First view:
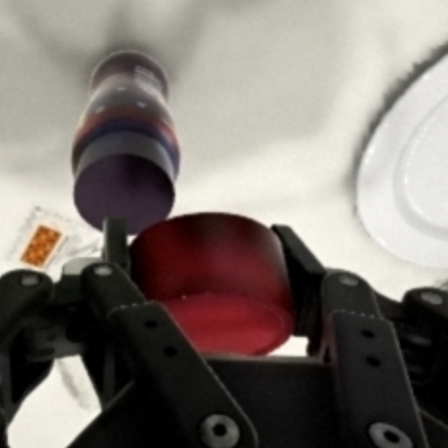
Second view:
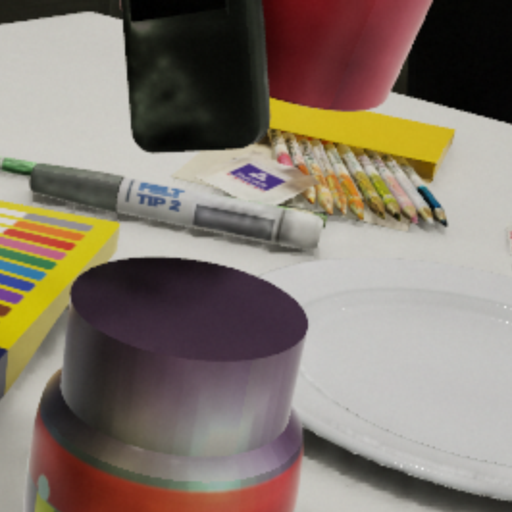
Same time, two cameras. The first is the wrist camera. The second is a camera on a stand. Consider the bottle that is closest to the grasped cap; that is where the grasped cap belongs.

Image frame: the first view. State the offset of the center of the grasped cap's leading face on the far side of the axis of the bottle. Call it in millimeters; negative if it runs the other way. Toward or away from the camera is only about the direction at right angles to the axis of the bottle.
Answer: -1
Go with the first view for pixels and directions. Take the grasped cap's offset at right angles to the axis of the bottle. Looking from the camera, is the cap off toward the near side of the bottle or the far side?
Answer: Near side
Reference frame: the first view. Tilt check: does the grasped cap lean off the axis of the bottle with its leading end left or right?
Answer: right
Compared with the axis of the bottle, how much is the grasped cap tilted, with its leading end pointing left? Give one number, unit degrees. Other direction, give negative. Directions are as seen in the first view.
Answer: -2
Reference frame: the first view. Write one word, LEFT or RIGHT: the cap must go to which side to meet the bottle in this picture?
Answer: LEFT
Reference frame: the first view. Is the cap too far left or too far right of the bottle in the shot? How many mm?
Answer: Right, 27 mm
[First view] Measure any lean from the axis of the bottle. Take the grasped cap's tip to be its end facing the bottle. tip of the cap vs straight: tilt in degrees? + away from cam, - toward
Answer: -12°
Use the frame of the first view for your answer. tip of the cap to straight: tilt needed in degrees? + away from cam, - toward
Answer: +12°
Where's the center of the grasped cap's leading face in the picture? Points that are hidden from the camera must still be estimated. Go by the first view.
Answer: (200, 259)
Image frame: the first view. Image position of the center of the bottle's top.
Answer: (124, 198)
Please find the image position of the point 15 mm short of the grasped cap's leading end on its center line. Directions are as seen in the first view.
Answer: (204, 299)
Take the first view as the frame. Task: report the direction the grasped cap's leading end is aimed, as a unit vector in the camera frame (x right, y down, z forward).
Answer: [0.05, -0.77, 0.64]
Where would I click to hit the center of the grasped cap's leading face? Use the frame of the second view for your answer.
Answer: (253, 45)
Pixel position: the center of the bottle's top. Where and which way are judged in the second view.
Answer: (189, 303)
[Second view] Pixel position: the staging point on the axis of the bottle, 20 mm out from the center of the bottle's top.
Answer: (207, 194)
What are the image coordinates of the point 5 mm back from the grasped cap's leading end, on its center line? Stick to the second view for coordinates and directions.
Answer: (263, 18)
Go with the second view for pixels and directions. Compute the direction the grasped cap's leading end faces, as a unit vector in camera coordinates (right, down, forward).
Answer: [-0.29, 0.79, 0.54]
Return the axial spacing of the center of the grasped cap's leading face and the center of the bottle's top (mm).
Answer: 40
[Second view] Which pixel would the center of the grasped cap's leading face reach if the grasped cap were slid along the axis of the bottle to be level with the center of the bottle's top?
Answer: (218, 252)
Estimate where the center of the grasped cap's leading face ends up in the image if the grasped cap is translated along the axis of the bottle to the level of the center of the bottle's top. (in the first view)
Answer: (190, 191)
